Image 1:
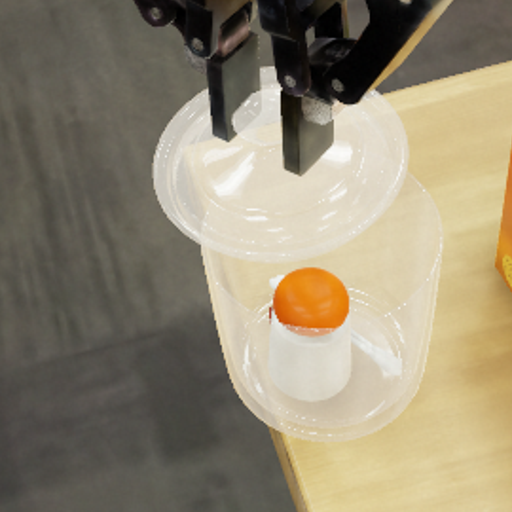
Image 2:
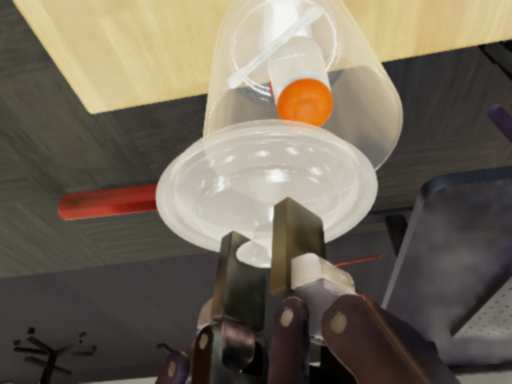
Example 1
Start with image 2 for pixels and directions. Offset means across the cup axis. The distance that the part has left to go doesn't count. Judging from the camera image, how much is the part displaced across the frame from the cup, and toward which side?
18.9 mm toward the left

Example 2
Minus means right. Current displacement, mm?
18.9 mm

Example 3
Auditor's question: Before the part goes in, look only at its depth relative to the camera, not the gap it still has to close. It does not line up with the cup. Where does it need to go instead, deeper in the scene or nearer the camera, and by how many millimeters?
Nearer the camera, 8.9 mm

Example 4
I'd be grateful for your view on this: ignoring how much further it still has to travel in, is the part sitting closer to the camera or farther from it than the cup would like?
farther

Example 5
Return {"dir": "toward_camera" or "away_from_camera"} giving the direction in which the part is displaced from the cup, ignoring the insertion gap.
{"dir": "away_from_camera"}

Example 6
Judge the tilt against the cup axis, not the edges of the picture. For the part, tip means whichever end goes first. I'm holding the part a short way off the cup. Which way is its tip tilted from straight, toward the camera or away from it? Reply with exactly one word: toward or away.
toward

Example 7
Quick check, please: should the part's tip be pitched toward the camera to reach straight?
No

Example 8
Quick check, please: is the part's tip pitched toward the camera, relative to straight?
Yes
